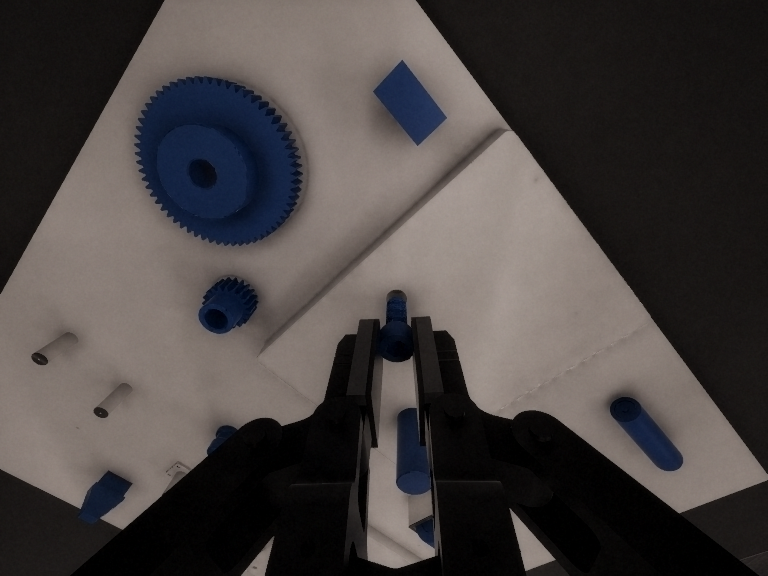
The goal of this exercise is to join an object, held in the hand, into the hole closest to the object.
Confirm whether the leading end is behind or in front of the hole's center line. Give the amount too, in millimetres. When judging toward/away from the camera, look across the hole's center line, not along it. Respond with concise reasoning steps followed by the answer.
Leading end at [396, 304], hole at [396, 299]
Gap along the axis ≈ 6.3 mm
Pushed straight in, it lands at [396, 297]
Its miss has a component of 1.6 px toward the viewer
Scale that way ≈ 2.01 px/mm
Offset = 1.6 / 2.01 = 0.8 mm
Answer: 0.8 mm in front

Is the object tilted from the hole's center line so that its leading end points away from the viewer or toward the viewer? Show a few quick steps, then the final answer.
If it were straight, the object would be seen about 29° from end-on
It's seen about 33° from end-on
Its rear end leans 33 - 29 = 4° away from the viewer, so its leading end points toward the viewer
Answer: Toward

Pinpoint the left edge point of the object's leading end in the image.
[386, 304]

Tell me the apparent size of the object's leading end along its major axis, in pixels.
20

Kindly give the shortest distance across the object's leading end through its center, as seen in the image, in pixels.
16

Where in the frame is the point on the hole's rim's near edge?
[396, 290]

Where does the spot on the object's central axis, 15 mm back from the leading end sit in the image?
[396, 326]

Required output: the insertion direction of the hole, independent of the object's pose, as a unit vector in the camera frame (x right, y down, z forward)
[0.05, -0.45, 0.89]

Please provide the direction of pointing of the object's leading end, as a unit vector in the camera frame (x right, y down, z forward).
[0.04, -0.51, 0.86]

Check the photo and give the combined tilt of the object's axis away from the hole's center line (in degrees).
4
